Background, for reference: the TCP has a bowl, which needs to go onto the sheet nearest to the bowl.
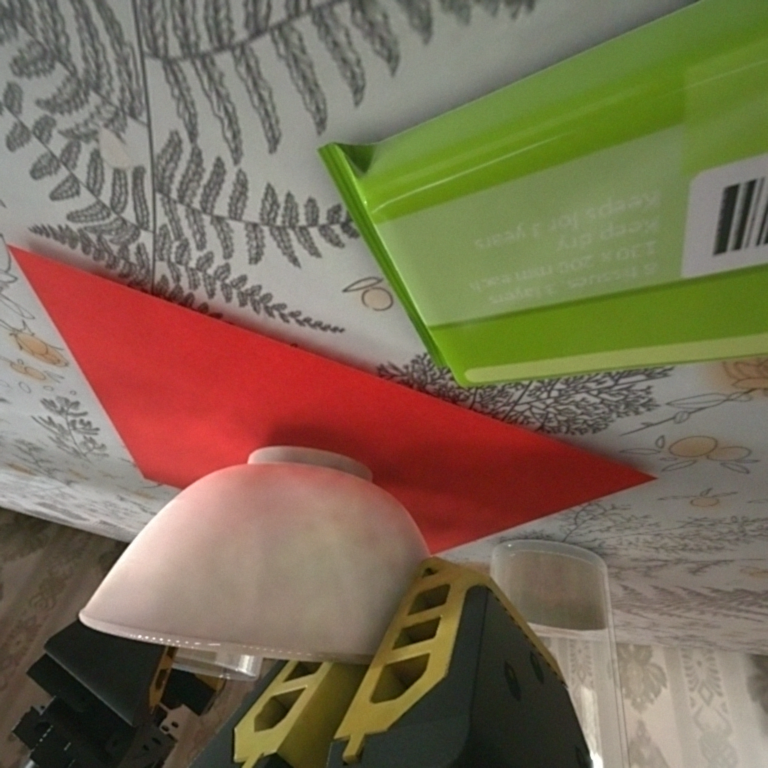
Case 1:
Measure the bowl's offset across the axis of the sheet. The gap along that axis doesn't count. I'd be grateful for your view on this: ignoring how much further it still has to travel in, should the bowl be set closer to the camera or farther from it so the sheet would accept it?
farther
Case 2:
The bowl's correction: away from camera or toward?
Away from the camera.
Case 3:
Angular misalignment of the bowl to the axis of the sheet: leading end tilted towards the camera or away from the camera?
towards
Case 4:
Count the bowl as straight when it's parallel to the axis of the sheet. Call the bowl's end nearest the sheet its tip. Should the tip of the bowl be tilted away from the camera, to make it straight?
Yes
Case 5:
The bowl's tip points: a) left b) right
a
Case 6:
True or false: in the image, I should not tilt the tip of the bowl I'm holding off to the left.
True
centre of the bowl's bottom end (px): (312,467)
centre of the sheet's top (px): (316,478)
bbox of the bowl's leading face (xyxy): [250, 445, 372, 484]
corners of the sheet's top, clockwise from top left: (3,240), (661,478), (422,559), (143,478)
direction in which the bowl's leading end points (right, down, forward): [0.10, -0.88, 0.47]
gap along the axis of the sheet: 6.3 mm
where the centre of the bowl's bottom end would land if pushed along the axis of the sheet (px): (316,453)
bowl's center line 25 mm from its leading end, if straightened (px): (292,528)
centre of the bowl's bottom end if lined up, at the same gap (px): (312,491)
